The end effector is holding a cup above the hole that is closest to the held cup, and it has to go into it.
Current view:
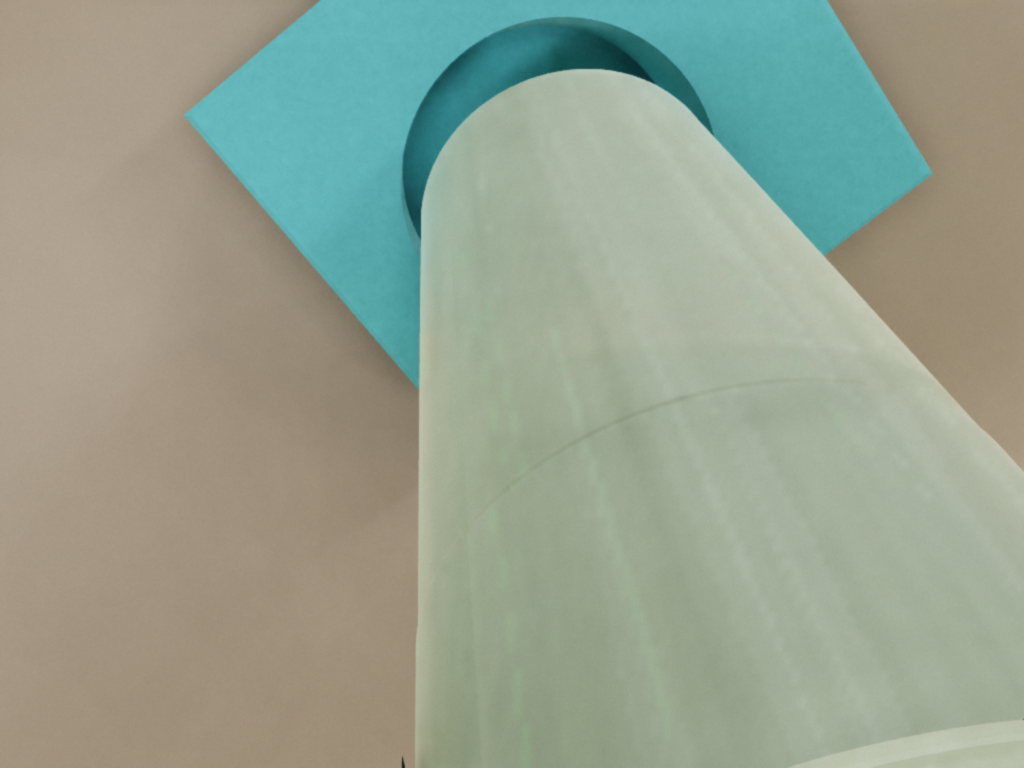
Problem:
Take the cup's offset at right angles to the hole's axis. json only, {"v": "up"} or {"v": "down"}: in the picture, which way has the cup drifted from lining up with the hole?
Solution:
{"v": "down"}
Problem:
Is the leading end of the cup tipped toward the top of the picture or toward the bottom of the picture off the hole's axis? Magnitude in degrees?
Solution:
up, 22°
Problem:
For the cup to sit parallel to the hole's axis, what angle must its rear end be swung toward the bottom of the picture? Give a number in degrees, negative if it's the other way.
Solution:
-22
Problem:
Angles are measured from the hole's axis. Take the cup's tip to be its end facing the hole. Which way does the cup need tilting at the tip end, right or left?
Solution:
Right
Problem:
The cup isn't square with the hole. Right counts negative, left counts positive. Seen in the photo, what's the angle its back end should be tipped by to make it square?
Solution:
3°
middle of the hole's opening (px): [561, 187]
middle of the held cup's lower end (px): [570, 211]
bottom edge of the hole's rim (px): [559, 342]
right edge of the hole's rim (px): [718, 185]
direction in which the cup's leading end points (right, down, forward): [-0.14, -0.62, 0.77]
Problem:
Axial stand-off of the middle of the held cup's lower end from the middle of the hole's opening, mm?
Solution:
Hard to tell when looking along the axis: roughly 0 to 15 mm. A side view would settle it.
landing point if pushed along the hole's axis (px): [563, 205]
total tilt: 22°
